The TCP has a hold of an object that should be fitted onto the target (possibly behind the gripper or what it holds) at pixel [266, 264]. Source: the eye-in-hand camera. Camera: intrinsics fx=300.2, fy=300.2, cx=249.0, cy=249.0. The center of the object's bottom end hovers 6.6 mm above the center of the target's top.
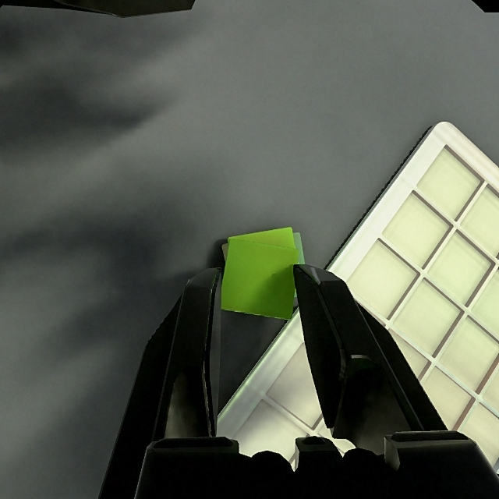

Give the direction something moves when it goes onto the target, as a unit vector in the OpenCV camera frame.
[-0.15, 0.04, 0.99]
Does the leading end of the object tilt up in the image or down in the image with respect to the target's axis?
down
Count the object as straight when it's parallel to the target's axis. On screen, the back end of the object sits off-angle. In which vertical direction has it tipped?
Up
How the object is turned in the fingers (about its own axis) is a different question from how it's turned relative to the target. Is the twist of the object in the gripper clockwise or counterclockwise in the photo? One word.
clockwise
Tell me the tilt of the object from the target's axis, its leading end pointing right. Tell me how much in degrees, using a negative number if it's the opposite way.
6
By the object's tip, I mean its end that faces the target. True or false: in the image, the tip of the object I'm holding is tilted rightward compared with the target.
True
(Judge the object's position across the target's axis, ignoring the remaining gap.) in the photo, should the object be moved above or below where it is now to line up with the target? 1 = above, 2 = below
1
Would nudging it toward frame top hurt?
No
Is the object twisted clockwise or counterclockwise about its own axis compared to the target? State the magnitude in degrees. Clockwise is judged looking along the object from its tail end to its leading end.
21° clockwise
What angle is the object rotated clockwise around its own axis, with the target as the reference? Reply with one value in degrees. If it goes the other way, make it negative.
21
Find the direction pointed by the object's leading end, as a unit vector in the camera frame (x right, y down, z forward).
[-0.04, 0.32, 0.95]
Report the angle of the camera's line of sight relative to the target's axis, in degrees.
12
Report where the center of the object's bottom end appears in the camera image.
(259, 279)
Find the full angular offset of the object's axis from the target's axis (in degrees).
17
